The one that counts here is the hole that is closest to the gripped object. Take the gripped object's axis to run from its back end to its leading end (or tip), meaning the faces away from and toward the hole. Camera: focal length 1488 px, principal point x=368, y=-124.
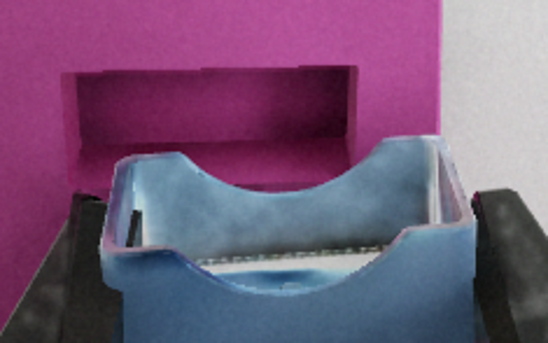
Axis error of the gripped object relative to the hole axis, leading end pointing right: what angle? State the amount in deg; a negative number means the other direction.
0
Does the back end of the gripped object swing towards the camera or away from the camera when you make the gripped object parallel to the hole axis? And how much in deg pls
away, 1°
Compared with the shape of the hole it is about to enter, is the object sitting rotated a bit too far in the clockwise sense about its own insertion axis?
No
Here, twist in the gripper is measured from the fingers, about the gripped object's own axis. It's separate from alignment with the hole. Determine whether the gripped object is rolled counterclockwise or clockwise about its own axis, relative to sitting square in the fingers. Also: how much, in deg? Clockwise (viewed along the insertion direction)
counterclockwise, 1°
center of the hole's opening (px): x=211, y=127
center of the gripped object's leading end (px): x=285, y=203
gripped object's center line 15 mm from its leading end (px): x=293, y=304
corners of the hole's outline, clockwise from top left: x=60, y=72, x=358, y=65, x=358, y=180, x=65, y=189
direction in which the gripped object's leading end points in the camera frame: [-0.09, -0.21, 0.97]
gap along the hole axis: 16.9 mm
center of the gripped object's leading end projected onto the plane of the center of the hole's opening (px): x=280, y=116
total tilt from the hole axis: 1°
